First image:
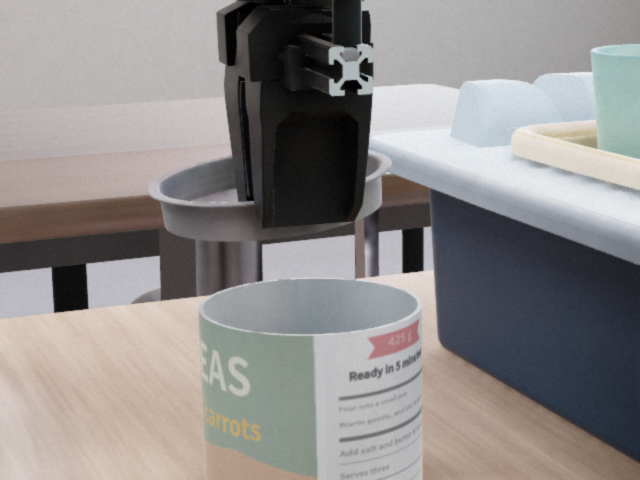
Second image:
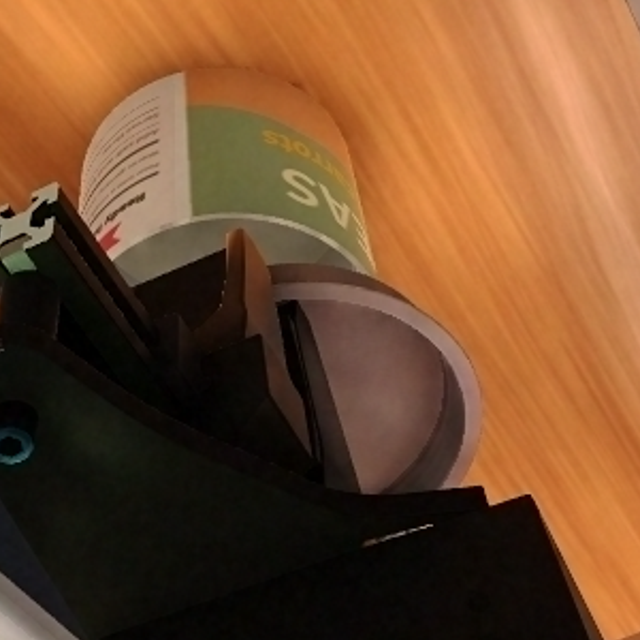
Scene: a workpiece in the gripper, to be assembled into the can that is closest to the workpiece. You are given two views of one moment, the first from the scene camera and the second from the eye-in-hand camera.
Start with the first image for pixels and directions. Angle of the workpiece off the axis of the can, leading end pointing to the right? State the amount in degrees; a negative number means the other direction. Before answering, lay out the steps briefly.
Leading end at (274, 211)
10 mm back along its center line: (270, 175)
If it were straight, that would be at (273, 175)
The difference has a component of 3.2 px to the left
At about 3.71 px/mm, that's 3.2 / 3.71 = 0.9 mm
Its tail end leans asin(0.9 / 10) = 5° that way, so its leading end points to the right
Answer: 5
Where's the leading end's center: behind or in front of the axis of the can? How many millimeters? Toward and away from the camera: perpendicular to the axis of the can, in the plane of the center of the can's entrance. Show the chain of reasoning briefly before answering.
The first image: leading end at (274, 211), can at (310, 304)
The second image: leading end at (277, 405), can at (227, 343)
Let g be the gap along the axis, d the offset away from the first image's camera, and s the offset to the right in the first image
s ≈ -9.4 mm
In the first image it looks 25.4 mm out along the axis: 0.97 g + 0.26 d = 25.4
In the second image it looks 11.2 mm out along the axis: 0.67 g + 0.74 d + 0.11 s = 11.2
Solving: g = 28.7 mm, d = -9.5 mm
Answer: In front, 9.5 mm
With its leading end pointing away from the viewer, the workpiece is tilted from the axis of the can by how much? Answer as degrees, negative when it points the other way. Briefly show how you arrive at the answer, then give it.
Leading end at (274, 211)
10 mm back along its center line: (270, 175)
If it were straight, that would be at (273, 175)
The difference has a component of 0.2 px toward the viewer
At about 0.64 px/mm, that's 0.2 / 0.64 = 0.3 mm
Its tail end leans asin(0.3 / 10) = 2° that way, so its leading end points away from the viewer
Answer: 2
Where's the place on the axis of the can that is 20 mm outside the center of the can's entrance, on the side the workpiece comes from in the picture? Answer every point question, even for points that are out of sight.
(308, 235)
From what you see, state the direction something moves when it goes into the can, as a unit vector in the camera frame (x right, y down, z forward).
[0.02, 0.98, 0.22]
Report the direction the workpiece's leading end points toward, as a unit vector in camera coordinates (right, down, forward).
[0.10, 0.96, 0.25]
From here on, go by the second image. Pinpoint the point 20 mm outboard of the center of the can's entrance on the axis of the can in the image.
(232, 416)
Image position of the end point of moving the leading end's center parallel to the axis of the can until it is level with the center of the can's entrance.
(266, 298)
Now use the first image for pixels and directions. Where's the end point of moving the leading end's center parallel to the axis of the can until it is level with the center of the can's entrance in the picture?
(276, 314)
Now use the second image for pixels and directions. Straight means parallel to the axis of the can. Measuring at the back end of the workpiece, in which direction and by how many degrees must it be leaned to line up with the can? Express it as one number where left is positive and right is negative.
+5°
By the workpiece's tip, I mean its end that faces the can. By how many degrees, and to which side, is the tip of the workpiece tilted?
5° to the left
